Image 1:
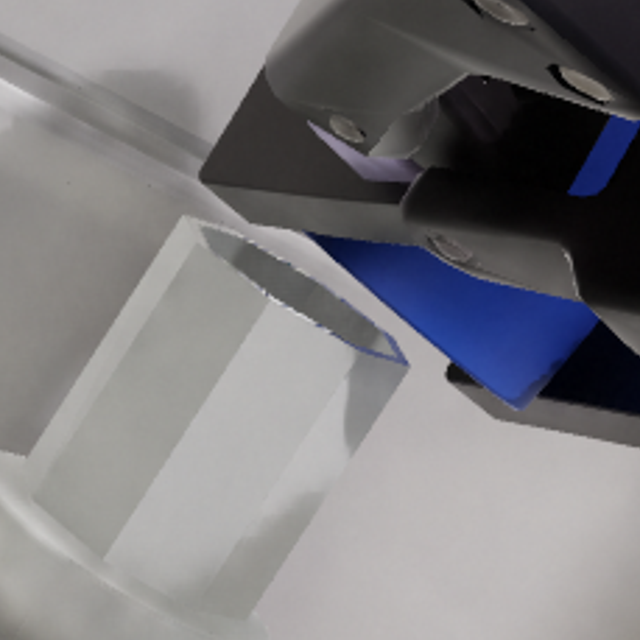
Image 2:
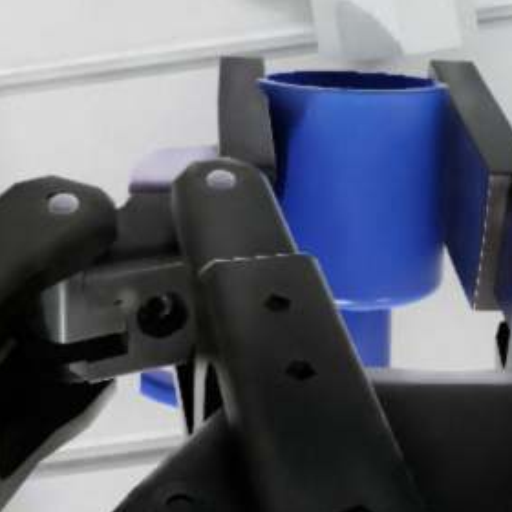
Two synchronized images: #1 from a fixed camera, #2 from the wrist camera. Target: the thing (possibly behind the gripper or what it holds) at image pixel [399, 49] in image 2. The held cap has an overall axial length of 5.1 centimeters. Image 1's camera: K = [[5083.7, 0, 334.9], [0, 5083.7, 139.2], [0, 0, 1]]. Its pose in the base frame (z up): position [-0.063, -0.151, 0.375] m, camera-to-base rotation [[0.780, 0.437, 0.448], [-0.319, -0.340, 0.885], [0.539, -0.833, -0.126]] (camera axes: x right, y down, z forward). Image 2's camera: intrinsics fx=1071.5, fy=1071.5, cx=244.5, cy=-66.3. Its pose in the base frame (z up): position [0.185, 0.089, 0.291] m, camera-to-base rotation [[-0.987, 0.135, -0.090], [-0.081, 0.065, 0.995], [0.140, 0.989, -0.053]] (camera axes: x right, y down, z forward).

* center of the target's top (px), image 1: (296, 289)
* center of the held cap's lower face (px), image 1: (396, 307)
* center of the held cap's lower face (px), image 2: (350, 79)
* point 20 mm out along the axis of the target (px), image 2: (418, 176)
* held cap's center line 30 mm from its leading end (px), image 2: (346, 274)
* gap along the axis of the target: 0.0033 m
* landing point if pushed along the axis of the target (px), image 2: (347, 58)
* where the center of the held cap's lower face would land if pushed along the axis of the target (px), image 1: (376, 337)
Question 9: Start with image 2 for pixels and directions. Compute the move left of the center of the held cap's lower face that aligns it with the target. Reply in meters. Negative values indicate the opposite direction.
-0.0082
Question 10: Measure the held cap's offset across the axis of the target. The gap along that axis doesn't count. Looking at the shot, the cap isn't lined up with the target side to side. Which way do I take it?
Right
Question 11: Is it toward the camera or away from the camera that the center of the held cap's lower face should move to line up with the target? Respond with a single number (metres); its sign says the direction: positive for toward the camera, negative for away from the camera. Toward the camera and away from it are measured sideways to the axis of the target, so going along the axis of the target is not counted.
-0.0035
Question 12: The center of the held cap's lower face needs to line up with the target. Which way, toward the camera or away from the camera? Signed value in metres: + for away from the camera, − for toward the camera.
0.0035
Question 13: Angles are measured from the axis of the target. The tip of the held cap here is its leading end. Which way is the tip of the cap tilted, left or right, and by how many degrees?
Right, 10 degrees
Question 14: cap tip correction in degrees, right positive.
-10
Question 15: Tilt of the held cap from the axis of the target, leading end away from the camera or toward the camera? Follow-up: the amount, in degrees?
0°
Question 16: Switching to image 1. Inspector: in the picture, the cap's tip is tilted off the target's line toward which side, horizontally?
Left
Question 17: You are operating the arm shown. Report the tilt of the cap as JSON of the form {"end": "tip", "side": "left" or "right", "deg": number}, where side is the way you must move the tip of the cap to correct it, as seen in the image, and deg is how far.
{"end": "tip", "side": "right", "deg": 7}
